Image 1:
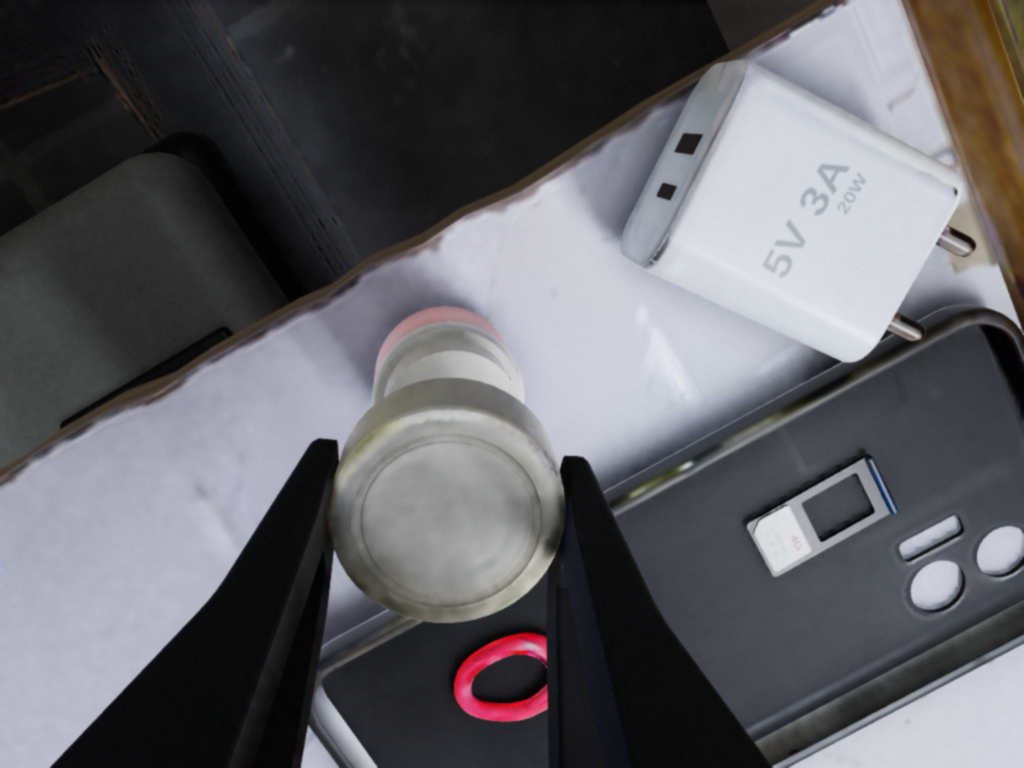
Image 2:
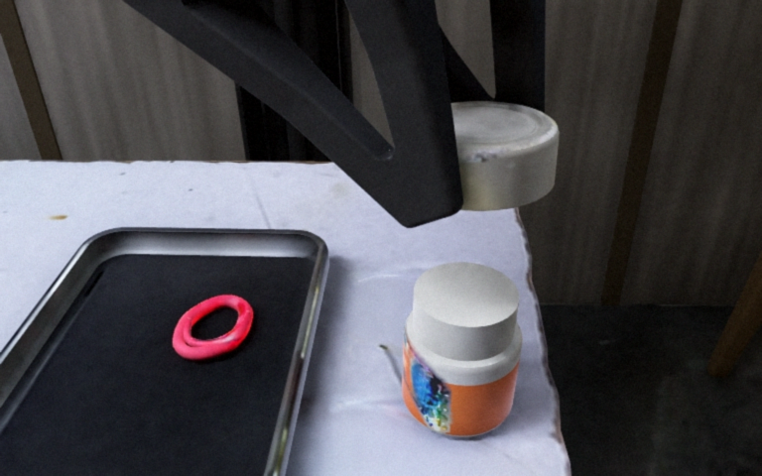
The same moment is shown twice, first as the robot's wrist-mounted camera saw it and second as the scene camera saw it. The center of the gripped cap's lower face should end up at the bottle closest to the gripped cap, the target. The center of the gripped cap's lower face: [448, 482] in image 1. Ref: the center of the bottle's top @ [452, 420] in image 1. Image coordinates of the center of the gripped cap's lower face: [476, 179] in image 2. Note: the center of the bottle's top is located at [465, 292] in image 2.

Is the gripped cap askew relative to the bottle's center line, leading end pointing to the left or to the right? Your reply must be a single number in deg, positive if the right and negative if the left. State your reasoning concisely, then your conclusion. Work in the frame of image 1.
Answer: Leading end at [448, 482]
10 mm back along its center line: [446, 516]
If it were straight, that would be at [451, 510]
The difference has a component of 5.8 px to the left
At about 7.57 px/mm, that's 5.8 / 7.57 = 0.8 mm
Its rear end leans asin(0.8 / 10) = 5° that way, so its leading end points to the right
Final answer: 5
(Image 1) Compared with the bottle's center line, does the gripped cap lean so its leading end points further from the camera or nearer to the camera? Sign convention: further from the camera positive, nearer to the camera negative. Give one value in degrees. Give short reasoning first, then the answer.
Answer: If it were straight, the gripped cap would be seen about 22° from end-on
It's seen about 27° from end-on
Its rear end leans 27 - 22 = 5° further from the camera, so its leading end points nearer to the camera
Final answer: -5
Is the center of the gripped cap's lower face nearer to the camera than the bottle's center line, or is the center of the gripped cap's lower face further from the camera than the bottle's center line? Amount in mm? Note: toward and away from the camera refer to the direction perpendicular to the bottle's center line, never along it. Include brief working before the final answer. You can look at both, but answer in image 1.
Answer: Image 1: leading end at [448, 482], bottle at [452, 420]
Image 2: leading end at [476, 179], bottle at [465, 292]
Let g be the gap along the axis, d the offset away from image 1's camera, and s the offset to the right in image 1
s ≈ -1.9 mm
In image 1 it looks 8.7 mm out along the axis: 0.31 g + 0.95 d + 0.02 s = 8.7
In image 2 it looks 23.8 mm out along the axis: 0.79 g + 0.19 d - 0.58 s = 23.8
Solving: g = 28.8 mm, d = -0.2 mm
Final answer: 0.2 mm nearer
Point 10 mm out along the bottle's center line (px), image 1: [455, 439]
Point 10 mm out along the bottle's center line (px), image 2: [467, 257]
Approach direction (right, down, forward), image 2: [0.02, 0.83, 0.55]
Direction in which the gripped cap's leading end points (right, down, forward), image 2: [0.06, 0.88, 0.46]
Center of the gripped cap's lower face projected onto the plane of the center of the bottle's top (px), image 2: [470, 288]
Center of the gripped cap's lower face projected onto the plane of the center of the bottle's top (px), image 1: [441, 419]
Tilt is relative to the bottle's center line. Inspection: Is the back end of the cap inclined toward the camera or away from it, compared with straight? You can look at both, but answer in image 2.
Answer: The back end is inclined 5° away from the camera.
